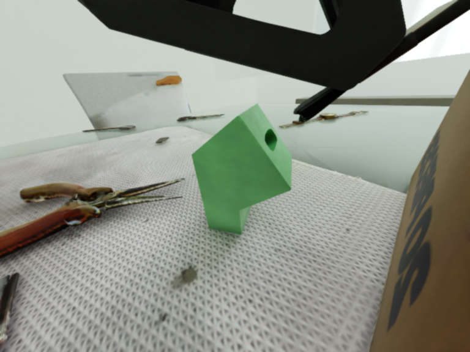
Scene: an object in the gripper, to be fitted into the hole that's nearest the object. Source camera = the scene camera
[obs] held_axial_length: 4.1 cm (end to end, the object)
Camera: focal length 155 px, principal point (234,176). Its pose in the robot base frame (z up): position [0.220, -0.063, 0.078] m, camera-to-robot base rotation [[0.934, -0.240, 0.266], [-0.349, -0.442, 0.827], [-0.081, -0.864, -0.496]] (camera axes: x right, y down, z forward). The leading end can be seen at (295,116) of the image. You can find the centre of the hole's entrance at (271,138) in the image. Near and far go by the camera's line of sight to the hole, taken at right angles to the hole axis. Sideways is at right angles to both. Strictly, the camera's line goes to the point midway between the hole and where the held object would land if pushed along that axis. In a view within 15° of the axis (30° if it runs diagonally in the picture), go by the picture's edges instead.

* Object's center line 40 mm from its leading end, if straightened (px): (448,16)
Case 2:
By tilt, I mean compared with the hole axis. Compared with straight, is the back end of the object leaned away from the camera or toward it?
Toward the camera
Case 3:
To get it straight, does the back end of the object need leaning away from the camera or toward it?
Away from the camera
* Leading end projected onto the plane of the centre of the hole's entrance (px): (263,138)
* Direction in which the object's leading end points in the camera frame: [-0.69, 0.42, 0.59]
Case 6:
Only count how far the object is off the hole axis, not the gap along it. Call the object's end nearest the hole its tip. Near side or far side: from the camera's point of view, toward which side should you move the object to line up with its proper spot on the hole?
Far side
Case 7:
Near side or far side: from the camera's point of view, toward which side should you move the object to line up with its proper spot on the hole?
Far side
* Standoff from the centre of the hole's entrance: 15 mm
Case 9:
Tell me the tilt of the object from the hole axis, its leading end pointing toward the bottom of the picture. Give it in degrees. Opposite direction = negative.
1.7
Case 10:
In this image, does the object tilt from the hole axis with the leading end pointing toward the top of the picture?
No
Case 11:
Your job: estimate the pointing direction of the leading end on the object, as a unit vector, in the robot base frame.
[-0.59, 0.54, -0.60]
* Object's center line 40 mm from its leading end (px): (452,7)
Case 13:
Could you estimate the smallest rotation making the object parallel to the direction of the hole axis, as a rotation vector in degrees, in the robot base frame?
[0, 3, 2]
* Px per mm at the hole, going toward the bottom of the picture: 2.0
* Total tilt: 3.4°
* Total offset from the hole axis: 11 mm
